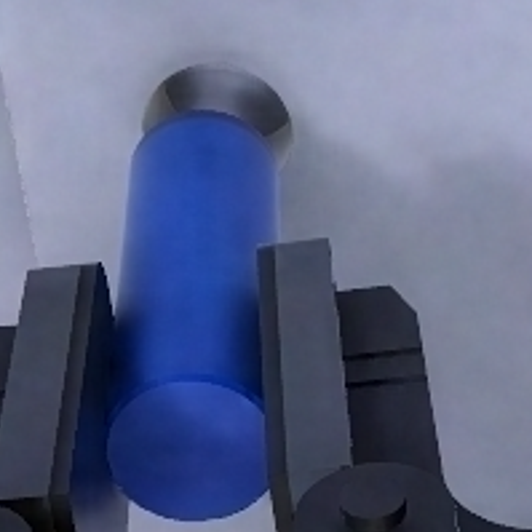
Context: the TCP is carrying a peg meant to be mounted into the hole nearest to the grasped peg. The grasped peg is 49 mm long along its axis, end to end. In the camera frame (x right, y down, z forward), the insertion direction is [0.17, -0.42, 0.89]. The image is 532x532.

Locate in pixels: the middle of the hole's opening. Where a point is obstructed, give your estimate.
(217, 132)

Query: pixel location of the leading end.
(203, 173)

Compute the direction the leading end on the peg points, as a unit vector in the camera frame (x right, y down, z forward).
[0.04, -0.43, 0.90]

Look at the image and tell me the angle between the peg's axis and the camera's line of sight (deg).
30 degrees

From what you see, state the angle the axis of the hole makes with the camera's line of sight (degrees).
29 degrees

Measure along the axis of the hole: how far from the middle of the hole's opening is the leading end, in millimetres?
9.3 mm

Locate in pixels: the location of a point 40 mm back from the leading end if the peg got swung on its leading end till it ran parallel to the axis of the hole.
(141, 382)

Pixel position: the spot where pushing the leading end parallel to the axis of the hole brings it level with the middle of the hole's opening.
(215, 133)

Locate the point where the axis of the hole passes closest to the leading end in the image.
(205, 172)

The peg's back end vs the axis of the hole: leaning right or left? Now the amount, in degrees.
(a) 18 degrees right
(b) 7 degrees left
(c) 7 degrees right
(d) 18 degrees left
c

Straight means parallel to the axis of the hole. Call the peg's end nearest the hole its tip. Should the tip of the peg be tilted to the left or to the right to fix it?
The tip should be tilted to the right.
